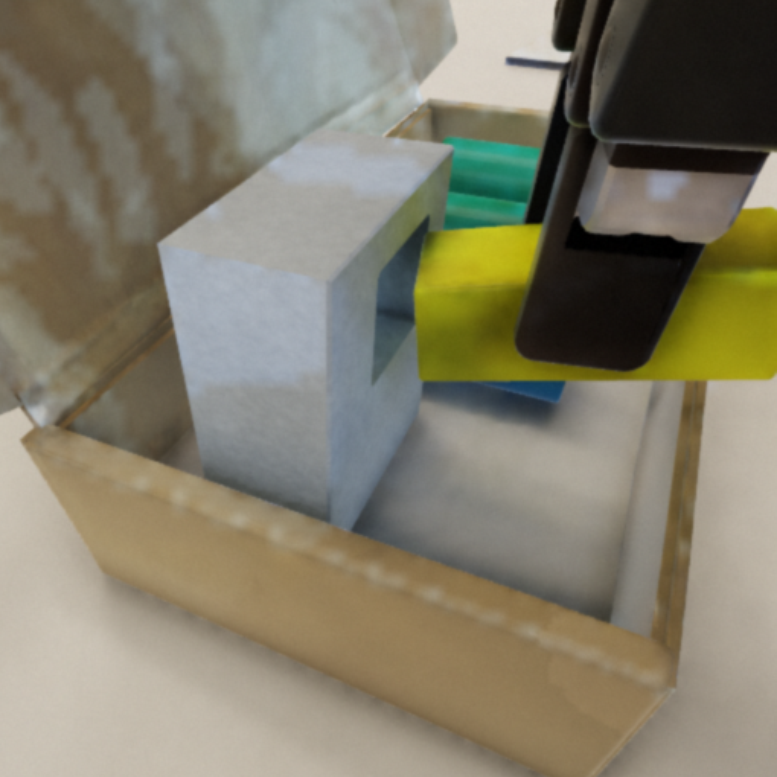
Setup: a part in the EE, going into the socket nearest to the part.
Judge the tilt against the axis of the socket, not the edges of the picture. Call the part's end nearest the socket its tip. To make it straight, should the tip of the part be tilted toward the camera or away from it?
The tip should be tilted 8° away from the camera.
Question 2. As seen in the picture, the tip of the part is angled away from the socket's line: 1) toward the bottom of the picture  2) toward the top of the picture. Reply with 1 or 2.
1
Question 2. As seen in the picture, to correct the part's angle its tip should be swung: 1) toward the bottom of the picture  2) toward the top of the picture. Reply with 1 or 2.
2
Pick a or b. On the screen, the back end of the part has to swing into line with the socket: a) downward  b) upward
a
